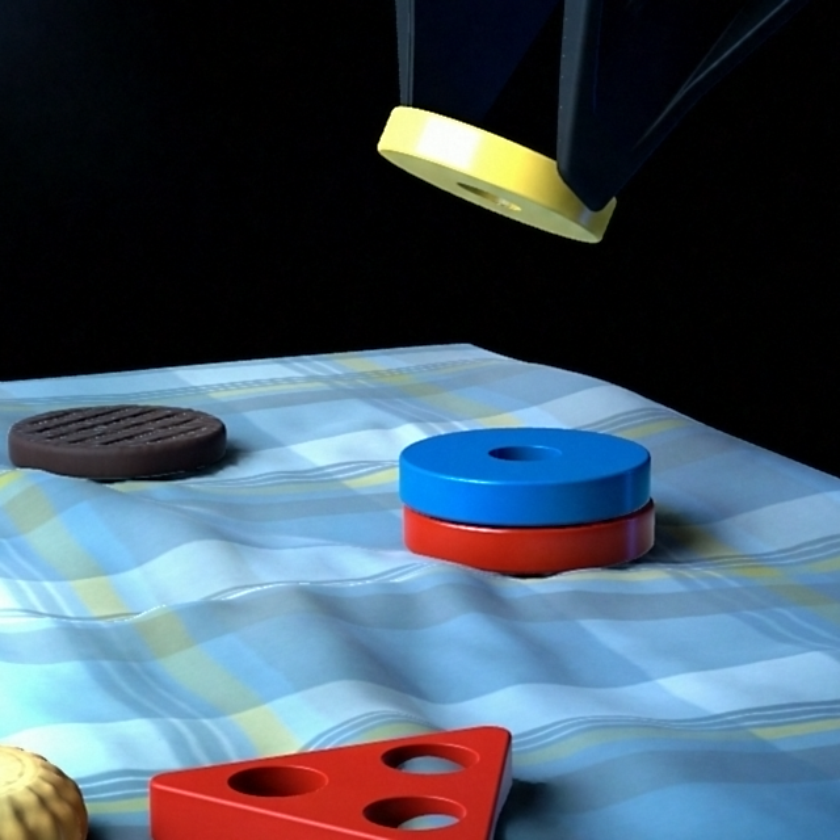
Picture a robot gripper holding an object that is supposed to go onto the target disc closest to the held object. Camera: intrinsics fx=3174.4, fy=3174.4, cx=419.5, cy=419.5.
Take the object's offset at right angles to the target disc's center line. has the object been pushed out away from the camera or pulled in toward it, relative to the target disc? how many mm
pushed out away from the camera, 32 mm
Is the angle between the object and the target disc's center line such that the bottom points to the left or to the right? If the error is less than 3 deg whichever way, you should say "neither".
Left
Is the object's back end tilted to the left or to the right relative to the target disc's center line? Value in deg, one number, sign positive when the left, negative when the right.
-23
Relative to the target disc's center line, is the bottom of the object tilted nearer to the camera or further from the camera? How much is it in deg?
14 deg nearer
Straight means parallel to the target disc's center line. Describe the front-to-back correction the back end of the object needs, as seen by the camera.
Leaning toward the camera
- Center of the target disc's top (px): (524, 452)
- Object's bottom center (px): (488, 196)
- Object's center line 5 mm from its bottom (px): (498, 171)
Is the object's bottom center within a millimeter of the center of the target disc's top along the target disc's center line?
No
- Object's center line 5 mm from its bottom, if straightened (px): (488, 169)
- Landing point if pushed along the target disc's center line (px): (488, 416)
